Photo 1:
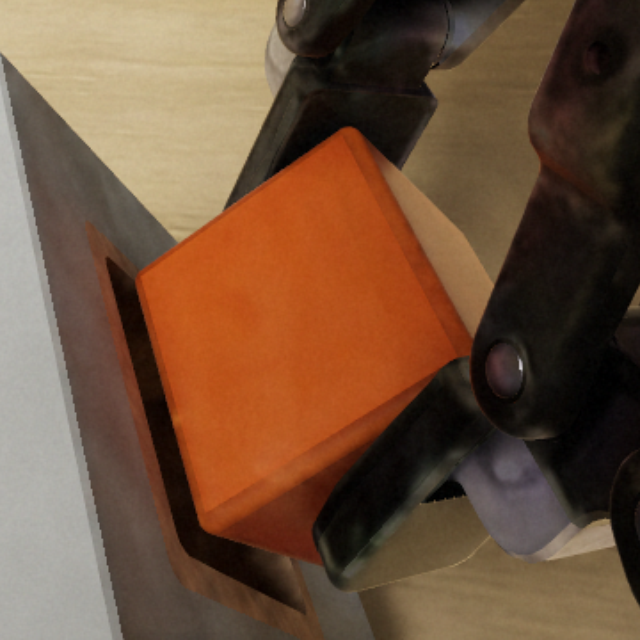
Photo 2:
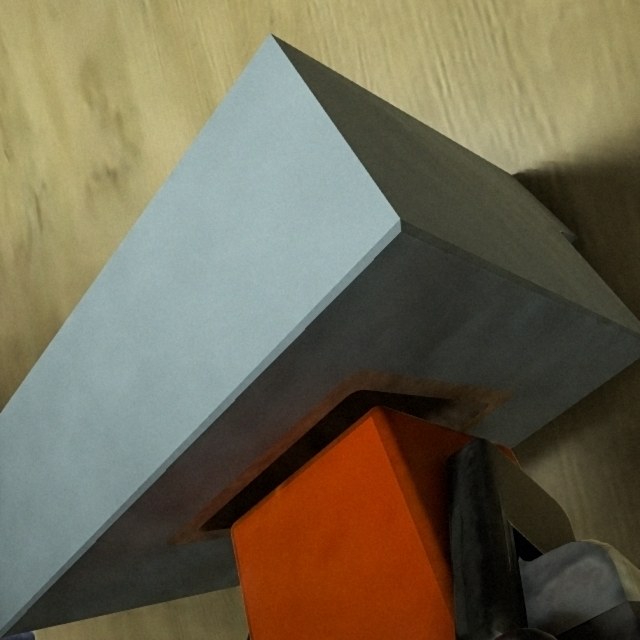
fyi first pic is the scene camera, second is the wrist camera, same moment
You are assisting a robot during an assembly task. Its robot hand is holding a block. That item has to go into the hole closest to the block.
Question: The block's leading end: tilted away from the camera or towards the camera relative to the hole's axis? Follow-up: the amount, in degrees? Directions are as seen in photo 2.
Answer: 9 deg away
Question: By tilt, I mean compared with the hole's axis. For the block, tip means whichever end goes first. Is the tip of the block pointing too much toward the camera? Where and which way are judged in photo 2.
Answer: No
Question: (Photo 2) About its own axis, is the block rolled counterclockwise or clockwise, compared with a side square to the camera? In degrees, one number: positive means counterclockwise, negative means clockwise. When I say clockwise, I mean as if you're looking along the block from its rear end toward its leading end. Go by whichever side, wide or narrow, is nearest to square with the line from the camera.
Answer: 35
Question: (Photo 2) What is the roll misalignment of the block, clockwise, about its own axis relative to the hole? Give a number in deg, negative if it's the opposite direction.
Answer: 1
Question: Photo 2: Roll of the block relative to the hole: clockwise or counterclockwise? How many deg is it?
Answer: 1 deg clockwise
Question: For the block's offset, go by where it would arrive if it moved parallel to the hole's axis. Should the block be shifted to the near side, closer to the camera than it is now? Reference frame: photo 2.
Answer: Yes
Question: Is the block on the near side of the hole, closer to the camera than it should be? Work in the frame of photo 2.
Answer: No
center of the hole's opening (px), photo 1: (208, 437)
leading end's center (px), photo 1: (240, 429)
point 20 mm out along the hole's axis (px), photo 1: (333, 373)
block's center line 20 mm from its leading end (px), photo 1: (354, 357)
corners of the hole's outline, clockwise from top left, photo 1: (102, 251), (224, 364), (310, 618), (181, 552)
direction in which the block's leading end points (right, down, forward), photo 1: [-0.79, 0.57, 0.23]
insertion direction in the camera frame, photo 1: [-0.88, 0.47, 0.08]
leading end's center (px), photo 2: (373, 482)
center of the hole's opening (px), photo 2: (351, 464)
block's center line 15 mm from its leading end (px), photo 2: (402, 560)
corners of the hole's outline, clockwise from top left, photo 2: (193, 532), (355, 388), (492, 403), (349, 513)
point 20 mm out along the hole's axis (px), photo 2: (402, 568)
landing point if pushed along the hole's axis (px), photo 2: (364, 462)
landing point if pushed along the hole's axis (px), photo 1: (216, 441)
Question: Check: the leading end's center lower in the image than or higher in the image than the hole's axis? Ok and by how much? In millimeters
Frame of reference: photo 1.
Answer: 1.0 mm lower
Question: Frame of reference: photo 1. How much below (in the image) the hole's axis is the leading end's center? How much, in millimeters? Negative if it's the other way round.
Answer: 1.0
